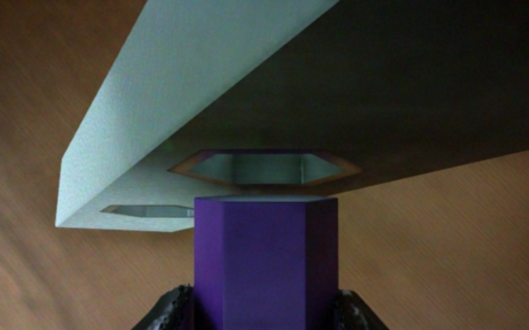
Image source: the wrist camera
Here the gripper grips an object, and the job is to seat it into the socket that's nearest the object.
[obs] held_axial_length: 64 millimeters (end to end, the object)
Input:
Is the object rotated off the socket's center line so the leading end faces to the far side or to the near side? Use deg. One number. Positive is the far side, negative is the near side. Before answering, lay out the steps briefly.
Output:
If it were straight, the object would be seen about 81° from end-on
It's seen about 93° from end-on
Its tail end leans 93 - 81 = 12° to the far side, so its leading end points to the near side
So: -12
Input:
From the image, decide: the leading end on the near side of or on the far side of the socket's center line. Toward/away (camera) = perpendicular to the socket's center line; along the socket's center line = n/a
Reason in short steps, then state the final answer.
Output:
Leading end at (265, 197), socket at (265, 170)
Gap along the axis ≈ 4.0 mm
Pushed straight in, it lands at (265, 177)
Its miss has a component of 6.6 px to the far side
Scale that way ≈ 1.04 px/mm
Offset = 6.6 / 1.04 = 6.3 mm
So: far side
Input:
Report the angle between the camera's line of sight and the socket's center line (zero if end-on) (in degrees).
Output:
78°
